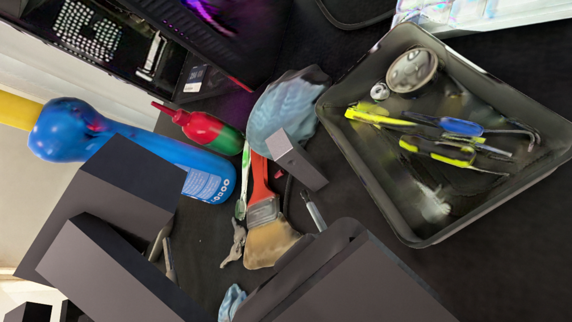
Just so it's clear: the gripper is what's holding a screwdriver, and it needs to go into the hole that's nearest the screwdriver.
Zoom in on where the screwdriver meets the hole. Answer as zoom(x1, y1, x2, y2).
zoom(250, 150, 350, 250)
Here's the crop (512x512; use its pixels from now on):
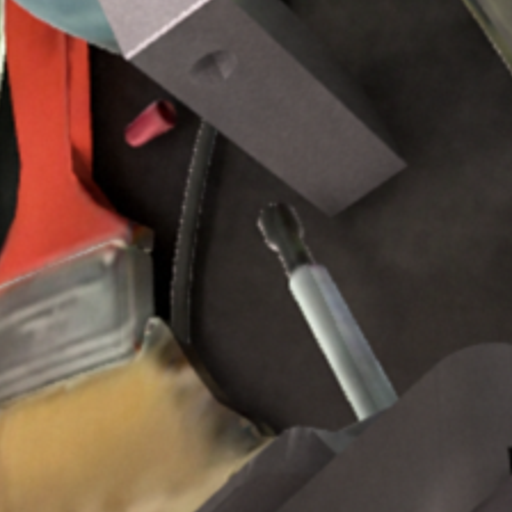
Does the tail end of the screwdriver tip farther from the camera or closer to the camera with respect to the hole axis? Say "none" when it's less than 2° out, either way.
closer
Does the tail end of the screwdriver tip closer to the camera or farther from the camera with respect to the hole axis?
closer
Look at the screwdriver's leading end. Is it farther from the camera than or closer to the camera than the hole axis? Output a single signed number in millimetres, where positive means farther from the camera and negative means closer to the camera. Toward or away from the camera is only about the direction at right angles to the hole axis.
+9.2
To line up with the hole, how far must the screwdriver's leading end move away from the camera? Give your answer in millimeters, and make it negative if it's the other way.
-9.2
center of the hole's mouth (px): [213, 68]
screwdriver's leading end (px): [274, 214]
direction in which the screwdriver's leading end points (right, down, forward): [-0.31, -0.58, 0.75]
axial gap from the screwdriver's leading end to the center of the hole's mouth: 25.0 mm
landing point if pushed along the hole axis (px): [217, 102]
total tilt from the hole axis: 11°
